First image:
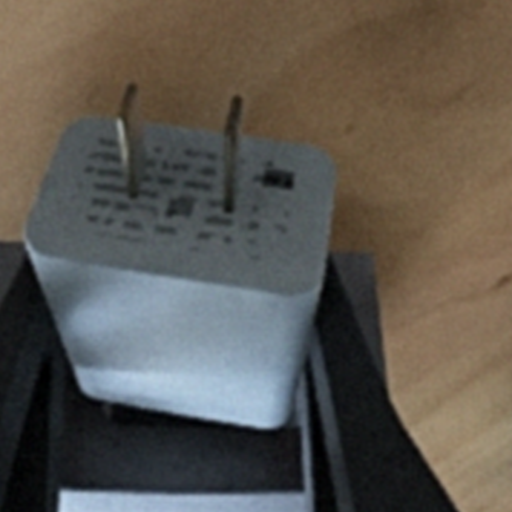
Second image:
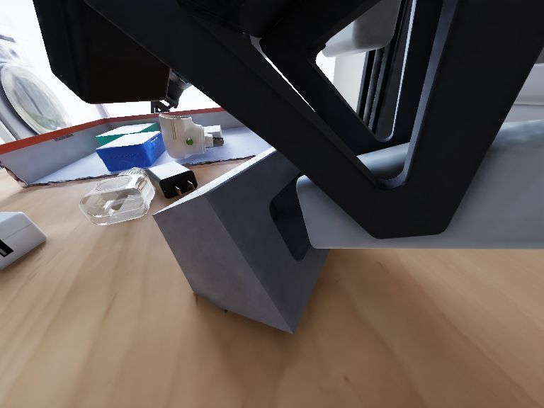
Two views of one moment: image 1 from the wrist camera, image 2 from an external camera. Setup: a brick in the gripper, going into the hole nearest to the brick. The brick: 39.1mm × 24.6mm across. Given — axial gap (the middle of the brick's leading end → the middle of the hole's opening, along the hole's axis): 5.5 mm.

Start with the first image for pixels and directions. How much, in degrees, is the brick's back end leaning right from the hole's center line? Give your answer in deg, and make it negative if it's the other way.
-6
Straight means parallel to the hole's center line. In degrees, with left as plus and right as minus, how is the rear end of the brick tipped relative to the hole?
+6°
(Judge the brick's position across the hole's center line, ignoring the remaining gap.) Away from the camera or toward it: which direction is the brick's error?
Toward the camera.
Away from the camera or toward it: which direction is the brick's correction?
Away from the camera.
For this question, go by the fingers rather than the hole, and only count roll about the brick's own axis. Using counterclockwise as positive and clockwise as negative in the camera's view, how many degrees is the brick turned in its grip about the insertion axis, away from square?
-11°
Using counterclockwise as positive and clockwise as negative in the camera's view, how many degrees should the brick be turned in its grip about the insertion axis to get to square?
+11°
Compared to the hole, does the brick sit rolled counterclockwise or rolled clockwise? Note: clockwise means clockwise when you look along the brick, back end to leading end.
Clockwise
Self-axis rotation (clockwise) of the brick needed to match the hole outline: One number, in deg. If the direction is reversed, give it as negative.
-11
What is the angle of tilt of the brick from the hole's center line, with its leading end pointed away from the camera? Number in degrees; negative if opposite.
-4
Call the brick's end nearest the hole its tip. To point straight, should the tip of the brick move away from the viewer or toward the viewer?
away
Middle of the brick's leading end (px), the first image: (192, 354)
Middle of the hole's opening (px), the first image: (208, 363)
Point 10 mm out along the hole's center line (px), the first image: (212, 344)
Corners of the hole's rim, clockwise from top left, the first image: (106, 299), (307, 304), (315, 427), (100, 425)
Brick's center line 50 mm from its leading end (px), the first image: (182, 186)
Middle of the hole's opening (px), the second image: (305, 207)
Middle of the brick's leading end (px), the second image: (320, 199)
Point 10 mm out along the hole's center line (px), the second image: (329, 202)
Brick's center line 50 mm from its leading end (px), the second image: (519, 170)
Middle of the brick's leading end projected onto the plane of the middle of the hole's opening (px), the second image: (308, 202)
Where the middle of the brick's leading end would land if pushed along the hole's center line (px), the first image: (191, 364)
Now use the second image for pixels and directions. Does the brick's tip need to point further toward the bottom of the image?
Yes
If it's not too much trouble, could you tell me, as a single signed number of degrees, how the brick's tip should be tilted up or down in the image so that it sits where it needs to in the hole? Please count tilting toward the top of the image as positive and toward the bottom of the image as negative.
-3°
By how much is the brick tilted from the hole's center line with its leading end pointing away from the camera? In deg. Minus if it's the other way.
-7
